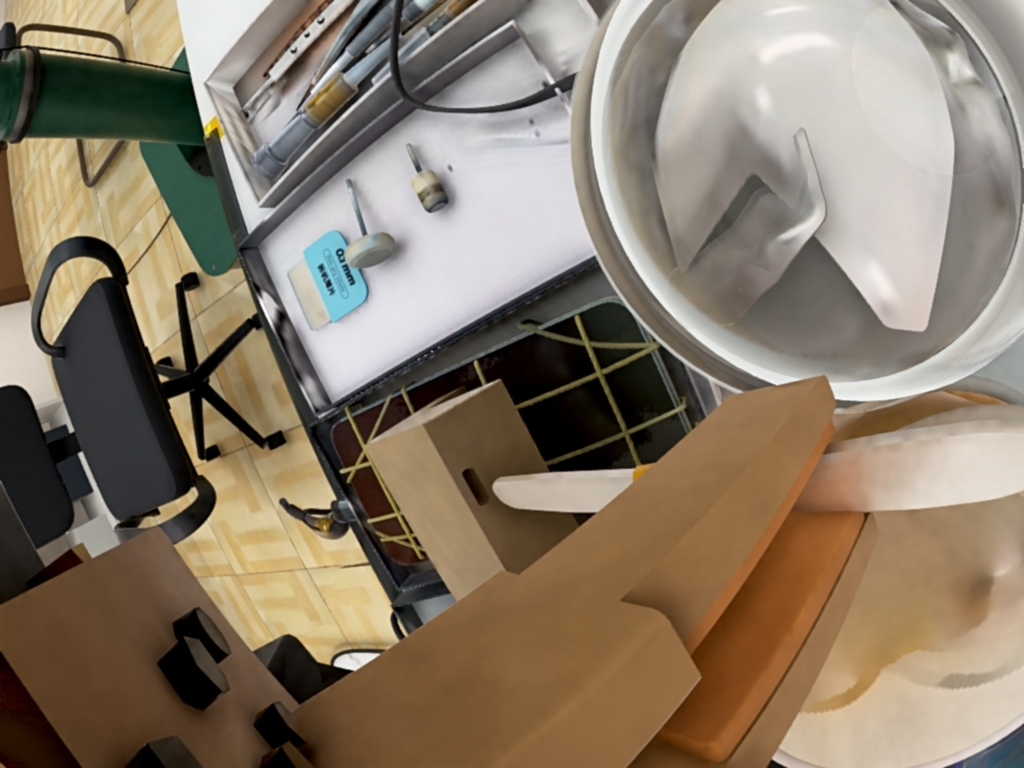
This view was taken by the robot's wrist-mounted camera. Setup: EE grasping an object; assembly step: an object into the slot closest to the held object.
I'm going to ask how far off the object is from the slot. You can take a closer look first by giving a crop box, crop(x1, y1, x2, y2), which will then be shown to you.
crop(450, 360, 640, 550)
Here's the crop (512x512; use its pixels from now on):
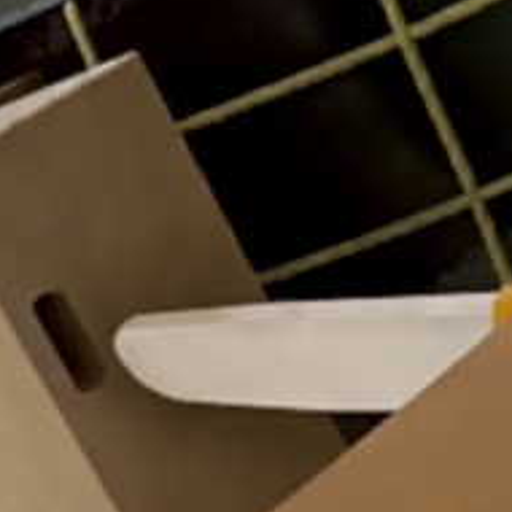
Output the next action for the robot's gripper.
Swing the object's rear end 3° away from the viewer, pivoting on its leading end. Roll it 9° clockwise, as seen from its rear end. Shift the object 1.8 mm toward the top of the picture and 3.1 mm toward the viewer. Then guide it straight in.
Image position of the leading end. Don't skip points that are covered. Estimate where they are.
(132, 357)
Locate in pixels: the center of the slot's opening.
(70, 340)
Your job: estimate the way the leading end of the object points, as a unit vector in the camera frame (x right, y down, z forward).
[-0.47, 0.19, 0.86]
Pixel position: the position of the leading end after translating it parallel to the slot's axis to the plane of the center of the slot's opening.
(101, 358)
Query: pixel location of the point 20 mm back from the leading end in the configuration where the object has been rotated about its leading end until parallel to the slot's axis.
(263, 350)
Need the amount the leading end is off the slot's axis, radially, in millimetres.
3.6
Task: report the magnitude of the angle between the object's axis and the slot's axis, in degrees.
3
